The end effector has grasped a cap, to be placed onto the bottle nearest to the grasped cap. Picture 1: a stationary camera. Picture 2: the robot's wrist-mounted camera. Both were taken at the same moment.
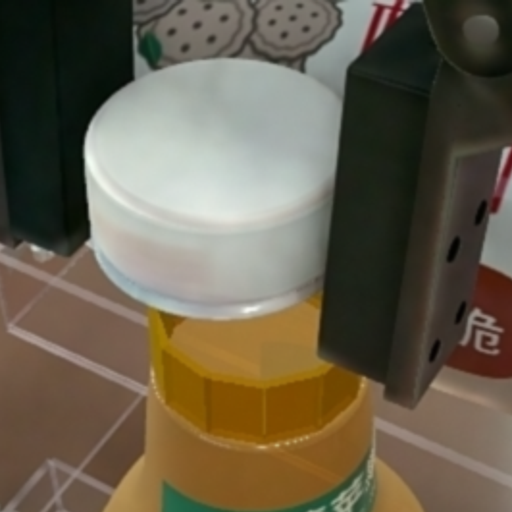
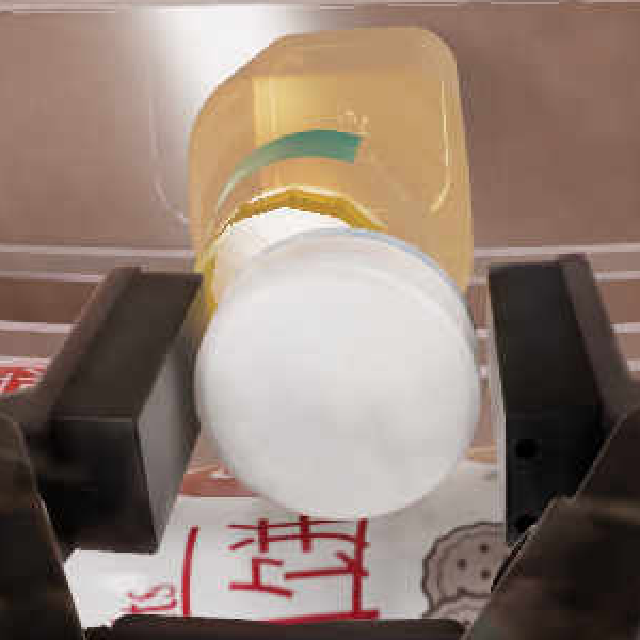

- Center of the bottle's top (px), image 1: (259, 303)
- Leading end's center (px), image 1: (223, 228)
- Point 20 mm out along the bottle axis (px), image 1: (260, 199)
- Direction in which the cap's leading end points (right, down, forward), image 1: [0.04, 0.67, 0.74]
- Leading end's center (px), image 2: (344, 353)
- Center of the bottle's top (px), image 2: (293, 311)
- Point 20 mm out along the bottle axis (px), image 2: (276, 359)
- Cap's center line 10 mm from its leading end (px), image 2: (339, 380)
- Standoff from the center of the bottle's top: 8.4 mm
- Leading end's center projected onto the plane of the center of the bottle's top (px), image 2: (348, 333)
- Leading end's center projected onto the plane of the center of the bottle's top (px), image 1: (224, 270)
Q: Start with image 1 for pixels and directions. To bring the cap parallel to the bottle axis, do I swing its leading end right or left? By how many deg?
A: 0°
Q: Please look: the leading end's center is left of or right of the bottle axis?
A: Left
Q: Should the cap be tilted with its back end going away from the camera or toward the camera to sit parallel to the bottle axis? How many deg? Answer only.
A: Toward, 1°
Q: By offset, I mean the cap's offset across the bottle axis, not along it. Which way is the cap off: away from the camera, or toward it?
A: away
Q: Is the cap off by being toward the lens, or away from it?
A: Away from the lens, 7.3 mm.
